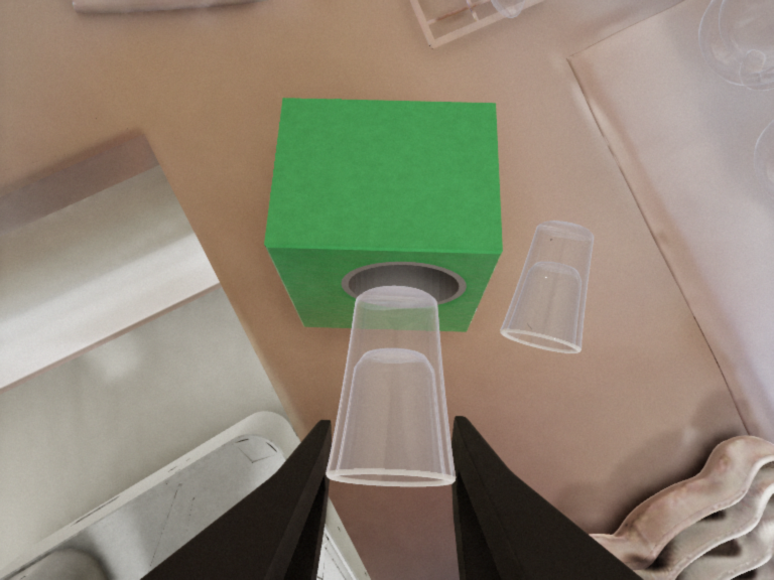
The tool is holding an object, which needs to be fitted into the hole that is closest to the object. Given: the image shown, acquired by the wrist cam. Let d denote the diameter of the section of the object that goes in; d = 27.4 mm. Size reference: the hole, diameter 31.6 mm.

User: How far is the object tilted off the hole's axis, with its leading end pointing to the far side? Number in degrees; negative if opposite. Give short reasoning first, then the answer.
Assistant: If it were straight, the object would be seen about 70° from end-on
It's seen about 67° from end-on
Its rear end leans 70 - 67 = 3° to the near side, so its leading end points to the far side
=> 3
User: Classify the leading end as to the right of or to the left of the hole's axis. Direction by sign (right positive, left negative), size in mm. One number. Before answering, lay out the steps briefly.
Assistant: Leading end at (396, 301), hole at (403, 287)
Gap along the axis ≈ 1.6 mm
Pushed straight in, it lands at (396, 296)
Its miss has a component of 6.7 px left
Scale that way ≈ 3.41 px/mm
Offset = 6.7 / 3.41 = 2.0 mm
=> -2.0
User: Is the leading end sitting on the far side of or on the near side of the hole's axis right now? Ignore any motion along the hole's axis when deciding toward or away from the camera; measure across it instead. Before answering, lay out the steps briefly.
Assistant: Leading end at (396, 301), hole at (403, 287)
Gap along the axis ≈ 1.6 mm
Pushed straight in, it lands at (396, 296)
Its miss has a component of 9.3 px to the far side
Scale that way ≈ 1.23 px/mm
Offset = 9.3 / 1.23 = 7.6 mm
=> Far side
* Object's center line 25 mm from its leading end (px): (393, 383)
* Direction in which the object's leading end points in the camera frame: [0.04, -0.91, 0.41]
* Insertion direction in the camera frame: [0.03, -0.93, 0.36]
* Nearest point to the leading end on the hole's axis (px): (403, 292)
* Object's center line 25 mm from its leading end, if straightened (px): (393, 384)
